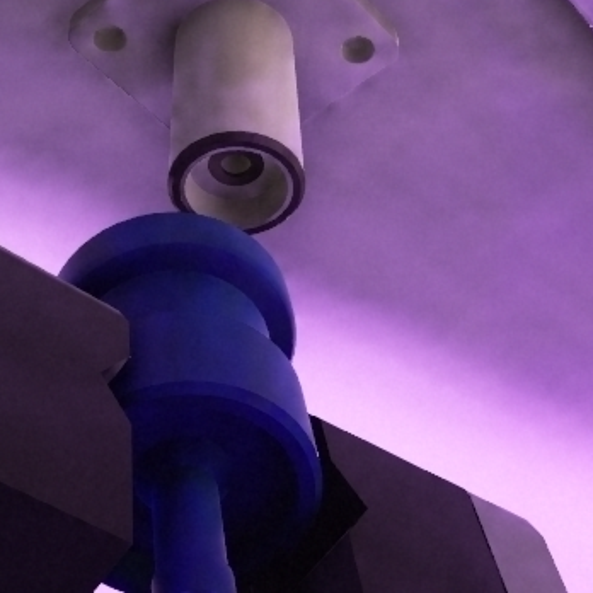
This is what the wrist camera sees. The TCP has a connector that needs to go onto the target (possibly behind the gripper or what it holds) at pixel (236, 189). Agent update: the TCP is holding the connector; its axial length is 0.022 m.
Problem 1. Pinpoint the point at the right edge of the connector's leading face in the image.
(289, 310)
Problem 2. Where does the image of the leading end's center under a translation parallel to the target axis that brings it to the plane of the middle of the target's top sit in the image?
(172, 217)
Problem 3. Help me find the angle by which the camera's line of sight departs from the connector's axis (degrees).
34.3°
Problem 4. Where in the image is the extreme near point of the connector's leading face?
(165, 207)
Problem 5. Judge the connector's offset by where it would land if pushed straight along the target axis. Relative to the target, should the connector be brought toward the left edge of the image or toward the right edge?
It should be brought toward the right edge.
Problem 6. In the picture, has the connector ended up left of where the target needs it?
Yes
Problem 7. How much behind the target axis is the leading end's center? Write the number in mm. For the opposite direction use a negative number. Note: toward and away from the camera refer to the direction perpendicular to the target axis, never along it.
2.4
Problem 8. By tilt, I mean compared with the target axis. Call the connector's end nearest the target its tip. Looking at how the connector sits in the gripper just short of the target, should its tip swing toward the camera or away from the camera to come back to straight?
Its tip should swing 14.4° toward the camera.
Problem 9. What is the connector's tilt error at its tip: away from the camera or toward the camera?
The tip is off by 14.4° away from the camera.
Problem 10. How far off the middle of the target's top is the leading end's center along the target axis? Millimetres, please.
7.8 mm
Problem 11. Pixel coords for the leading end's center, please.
(168, 314)
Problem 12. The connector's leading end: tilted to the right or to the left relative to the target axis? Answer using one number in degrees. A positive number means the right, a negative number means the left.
-4.9
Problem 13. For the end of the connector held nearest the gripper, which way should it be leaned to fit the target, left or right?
left
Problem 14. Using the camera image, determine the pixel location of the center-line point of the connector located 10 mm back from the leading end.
(179, 431)
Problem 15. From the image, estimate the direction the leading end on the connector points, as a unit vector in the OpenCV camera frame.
[-0.07, -0.37, 0.93]
